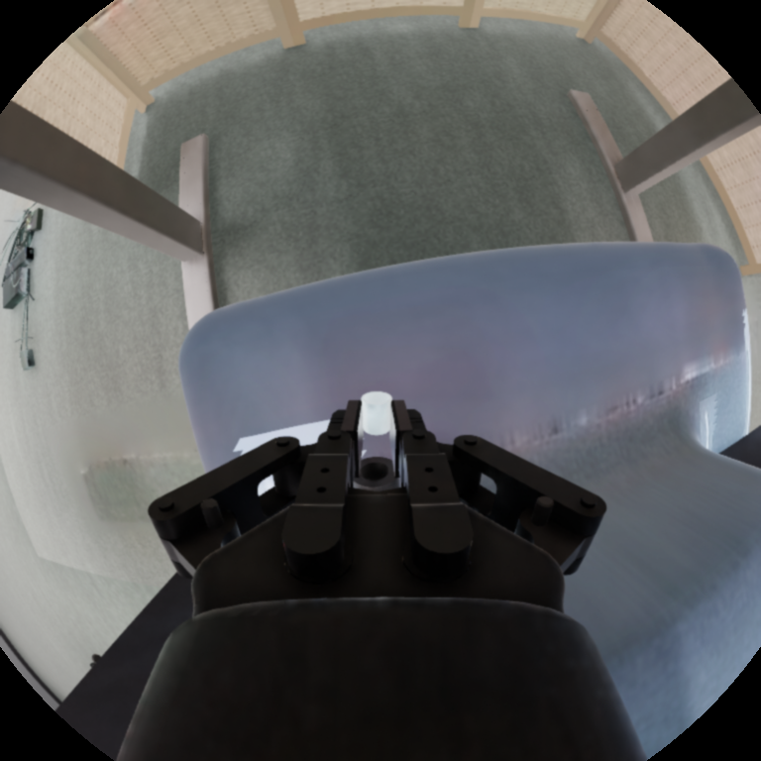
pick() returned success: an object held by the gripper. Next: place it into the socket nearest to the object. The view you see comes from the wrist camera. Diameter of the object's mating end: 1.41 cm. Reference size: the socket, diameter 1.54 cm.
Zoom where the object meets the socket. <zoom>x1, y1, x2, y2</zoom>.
<zoom>300, 380, 450, 530</zoom>
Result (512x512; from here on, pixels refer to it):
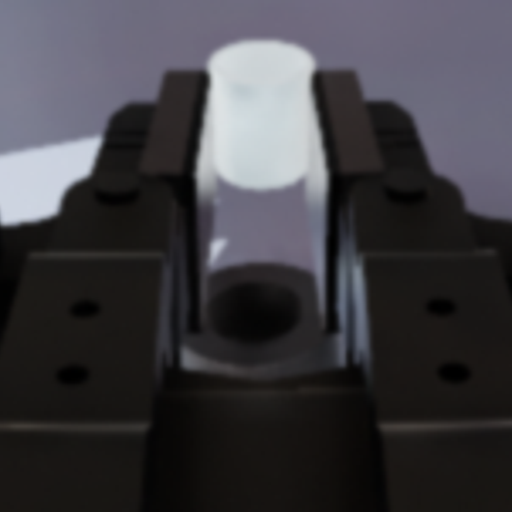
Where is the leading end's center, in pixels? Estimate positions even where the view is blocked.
[262, 168]
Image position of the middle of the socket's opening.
[254, 311]
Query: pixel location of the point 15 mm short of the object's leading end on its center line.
[261, 76]
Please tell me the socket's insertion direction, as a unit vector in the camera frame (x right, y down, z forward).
[0.06, 0.92, 0.39]
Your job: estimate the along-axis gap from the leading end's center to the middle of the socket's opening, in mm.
24.2 mm
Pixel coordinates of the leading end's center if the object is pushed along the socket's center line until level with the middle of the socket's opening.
[272, 296]
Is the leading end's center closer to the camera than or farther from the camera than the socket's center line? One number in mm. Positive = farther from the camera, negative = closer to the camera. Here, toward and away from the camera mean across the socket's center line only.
3.4
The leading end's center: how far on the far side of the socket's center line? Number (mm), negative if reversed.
3.4
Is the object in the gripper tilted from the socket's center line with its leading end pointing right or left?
left
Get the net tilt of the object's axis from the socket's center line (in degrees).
4 deg
